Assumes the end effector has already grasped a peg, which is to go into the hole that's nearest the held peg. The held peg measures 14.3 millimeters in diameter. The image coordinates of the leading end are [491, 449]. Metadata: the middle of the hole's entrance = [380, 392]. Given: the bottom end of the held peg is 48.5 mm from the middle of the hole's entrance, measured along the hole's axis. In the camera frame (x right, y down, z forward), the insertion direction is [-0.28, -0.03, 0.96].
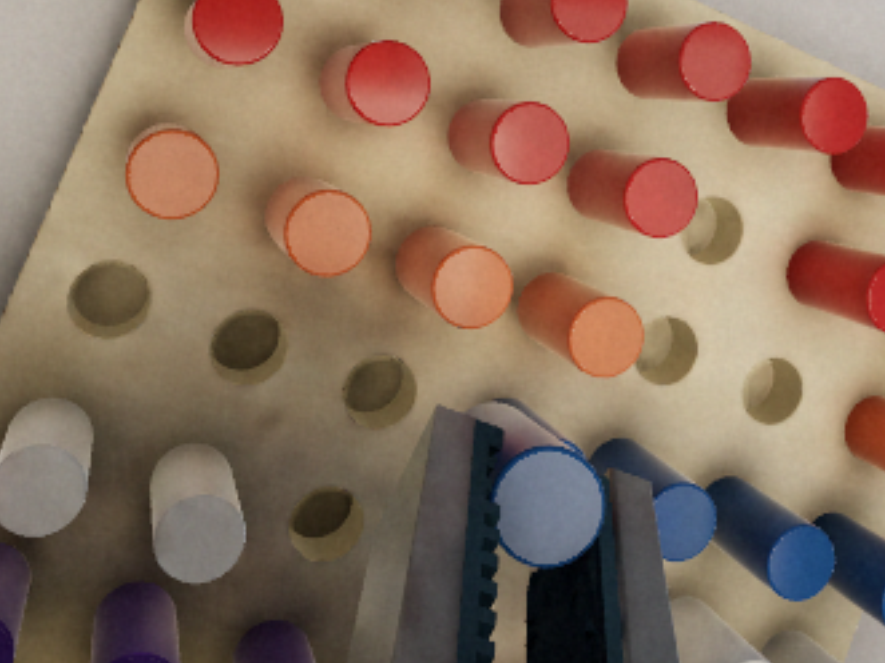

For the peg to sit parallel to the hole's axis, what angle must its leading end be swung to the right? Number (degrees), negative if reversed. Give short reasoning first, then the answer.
Leading end at [491, 449]
30 mm back along its center line: [530, 489]
If it were straight, that would be at [558, 518]
The difference has a component of 26.4 px to the left
At about 7.43 px/mm, that's 26.4 / 7.43 = 3.6 mm
Its tail end leans asin(3.6 / 30) = 7° that way, so its leading end points to the right
Final answer: -7
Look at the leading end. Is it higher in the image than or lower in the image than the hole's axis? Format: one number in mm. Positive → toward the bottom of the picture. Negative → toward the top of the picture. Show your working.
Leading end at [491, 449], hole at [380, 392]
Gap along the axis ≈ 48.5 mm
Pushed straight in, it lands at [418, 375]
Its miss has a component of 14.4 px toward the top of the picture
Scale that way ≈ 5.22 px/mm
Offset = 14.4 / 5.22 = 2.8 mm
Final answer: -2.8
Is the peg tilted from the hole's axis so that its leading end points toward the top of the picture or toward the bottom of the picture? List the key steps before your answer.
Leading end at [491, 449]
30 mm back along its center line: [530, 489]
If it were straight, that would be at [558, 518]
The difference has a component of 29.8 px toward the top of the picture
At about 7.75 px/mm, that's 29.8 / 7.75 = 3.8 mm
Its tail end leans asin(3.8 / 30) = 7° that way, so its leading end points toward the bottom of the picture
Final answer: down
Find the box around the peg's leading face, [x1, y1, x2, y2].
[444, 401, 537, 498]
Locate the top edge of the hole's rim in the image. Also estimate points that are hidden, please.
[380, 355]
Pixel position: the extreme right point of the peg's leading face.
[537, 446]
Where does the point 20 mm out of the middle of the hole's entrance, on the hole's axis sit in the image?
[403, 420]
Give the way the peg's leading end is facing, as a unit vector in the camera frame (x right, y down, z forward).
[-0.16, 0.10, 0.98]
